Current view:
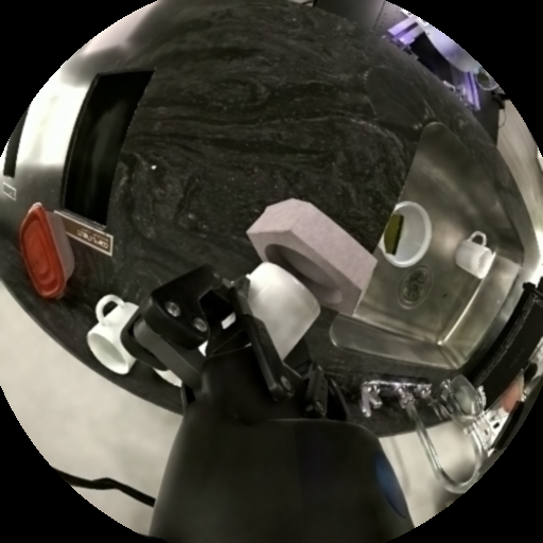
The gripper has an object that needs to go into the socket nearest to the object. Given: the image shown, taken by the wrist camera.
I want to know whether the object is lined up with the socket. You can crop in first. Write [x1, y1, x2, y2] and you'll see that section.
[240, 220, 380, 360]
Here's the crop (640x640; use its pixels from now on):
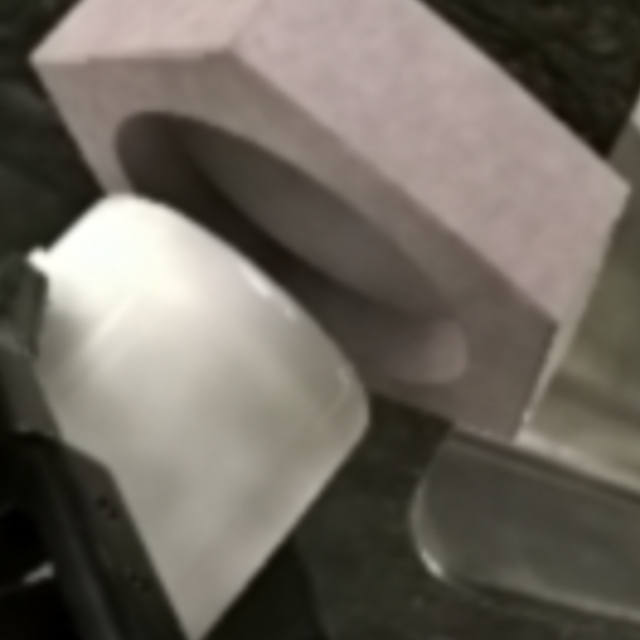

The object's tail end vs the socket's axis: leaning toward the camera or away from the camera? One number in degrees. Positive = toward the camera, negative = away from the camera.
1

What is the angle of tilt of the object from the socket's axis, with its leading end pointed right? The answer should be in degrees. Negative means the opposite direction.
5
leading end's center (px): (234, 313)
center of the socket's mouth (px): (282, 258)
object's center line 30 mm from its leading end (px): (130, 432)
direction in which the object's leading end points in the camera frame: [0.66, -0.71, 0.26]
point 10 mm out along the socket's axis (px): (247, 306)
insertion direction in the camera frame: [0.59, -0.76, 0.25]
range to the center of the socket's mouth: 15.3 cm
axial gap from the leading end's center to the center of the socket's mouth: 5.6 mm
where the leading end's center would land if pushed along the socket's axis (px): (251, 290)
